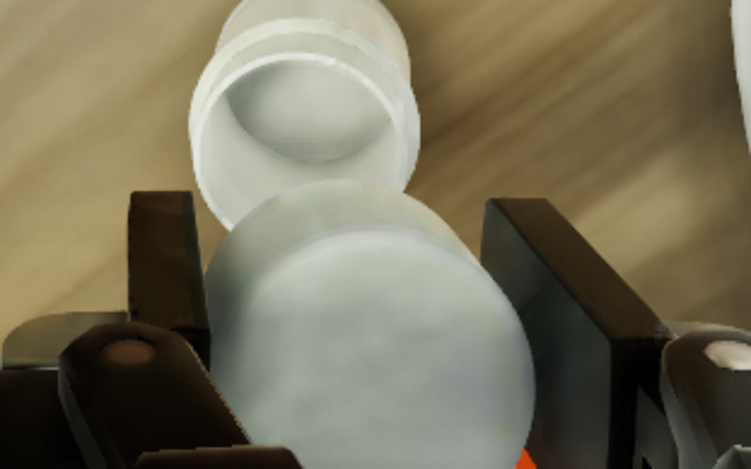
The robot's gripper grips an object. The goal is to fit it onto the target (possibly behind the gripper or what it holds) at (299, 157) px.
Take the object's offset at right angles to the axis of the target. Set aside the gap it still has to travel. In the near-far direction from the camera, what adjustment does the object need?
Move it nearer the camera.
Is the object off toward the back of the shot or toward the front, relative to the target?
Toward the back
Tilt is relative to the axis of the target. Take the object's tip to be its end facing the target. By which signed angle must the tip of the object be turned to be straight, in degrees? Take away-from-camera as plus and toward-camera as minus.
-6°
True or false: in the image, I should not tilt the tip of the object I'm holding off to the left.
True
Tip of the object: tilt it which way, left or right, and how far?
11° to the right
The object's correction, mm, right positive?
-6.2 mm
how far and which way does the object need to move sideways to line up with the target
6.2 mm left
